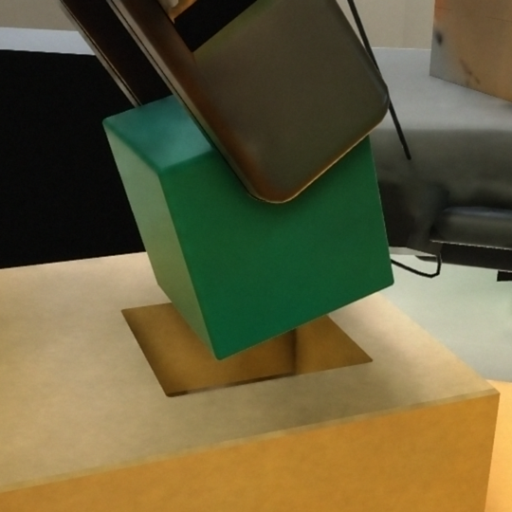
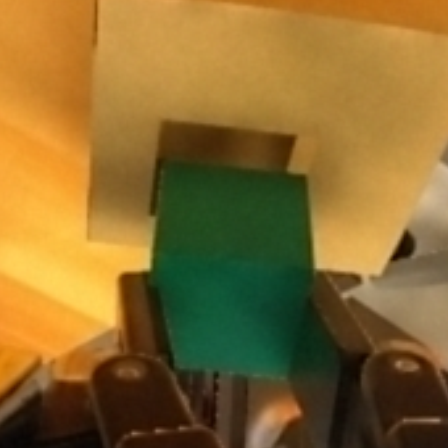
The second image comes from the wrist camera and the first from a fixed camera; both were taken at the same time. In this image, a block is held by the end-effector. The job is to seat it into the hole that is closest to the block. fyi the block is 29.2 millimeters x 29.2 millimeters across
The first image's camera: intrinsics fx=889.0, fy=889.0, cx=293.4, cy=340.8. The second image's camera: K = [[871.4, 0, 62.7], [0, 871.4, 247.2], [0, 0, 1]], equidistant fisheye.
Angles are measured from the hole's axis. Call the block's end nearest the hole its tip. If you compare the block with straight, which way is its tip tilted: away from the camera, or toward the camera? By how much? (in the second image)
Away from the camera, 15 degrees
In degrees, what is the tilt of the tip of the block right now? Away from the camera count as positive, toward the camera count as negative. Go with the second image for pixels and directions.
+15°
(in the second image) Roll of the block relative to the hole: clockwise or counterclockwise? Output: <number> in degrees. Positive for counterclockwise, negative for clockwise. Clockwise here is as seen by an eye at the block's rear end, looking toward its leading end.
3
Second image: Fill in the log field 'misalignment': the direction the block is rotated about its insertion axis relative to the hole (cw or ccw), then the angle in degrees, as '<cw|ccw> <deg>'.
ccw 3
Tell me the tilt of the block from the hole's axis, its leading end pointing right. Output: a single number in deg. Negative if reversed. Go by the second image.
0
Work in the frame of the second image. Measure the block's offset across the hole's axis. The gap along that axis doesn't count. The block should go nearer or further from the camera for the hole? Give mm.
Nearer, 5 mm.
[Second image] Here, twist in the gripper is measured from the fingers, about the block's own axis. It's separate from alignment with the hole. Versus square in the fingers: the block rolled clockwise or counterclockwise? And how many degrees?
0 degrees
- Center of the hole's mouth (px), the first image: [240, 334]
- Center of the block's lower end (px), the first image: [270, 285]
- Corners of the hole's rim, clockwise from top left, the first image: [119, 309], [296, 284], [375, 361], [167, 398]
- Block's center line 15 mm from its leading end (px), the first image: [247, 199]
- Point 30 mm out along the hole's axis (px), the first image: [237, 145]
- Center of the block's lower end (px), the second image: [228, 222]
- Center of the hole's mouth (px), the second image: [229, 179]
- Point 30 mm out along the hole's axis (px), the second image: [224, 300]
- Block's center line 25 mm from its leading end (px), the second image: [225, 304]
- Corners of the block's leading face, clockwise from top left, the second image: [163, 158], [307, 172], [285, 281], [155, 267]
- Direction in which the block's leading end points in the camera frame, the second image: [0.17, -0.64, 0.75]
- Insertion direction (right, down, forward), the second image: [0.14, -0.81, 0.57]
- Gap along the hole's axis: 7 mm
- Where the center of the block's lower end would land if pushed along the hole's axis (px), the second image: [229, 195]
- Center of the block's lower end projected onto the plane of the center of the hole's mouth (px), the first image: [270, 327]
